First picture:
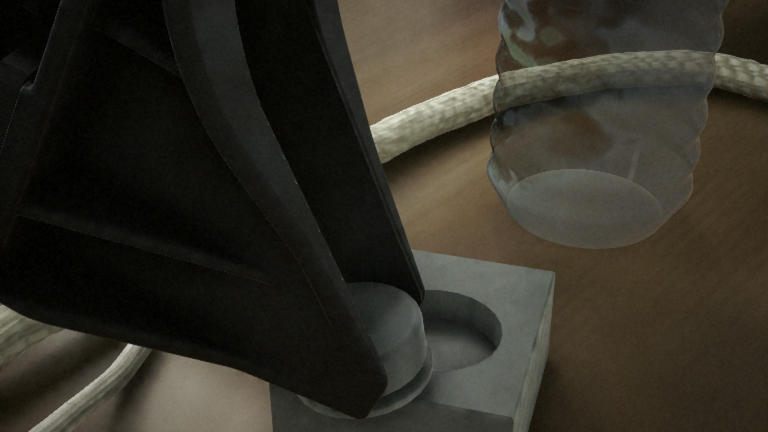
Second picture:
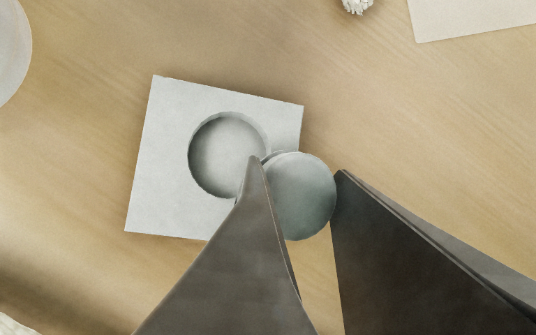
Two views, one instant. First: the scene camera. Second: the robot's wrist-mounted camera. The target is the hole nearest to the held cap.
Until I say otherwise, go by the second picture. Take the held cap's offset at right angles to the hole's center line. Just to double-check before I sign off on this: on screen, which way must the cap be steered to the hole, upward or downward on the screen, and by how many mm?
Upward, 13.5 mm
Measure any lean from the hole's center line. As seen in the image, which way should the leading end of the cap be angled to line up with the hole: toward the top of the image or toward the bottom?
bottom
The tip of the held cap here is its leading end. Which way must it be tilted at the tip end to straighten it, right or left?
right
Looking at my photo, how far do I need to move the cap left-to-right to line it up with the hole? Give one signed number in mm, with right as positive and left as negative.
-20.0 mm
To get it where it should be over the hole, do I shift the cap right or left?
left
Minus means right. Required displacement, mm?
20.0 mm
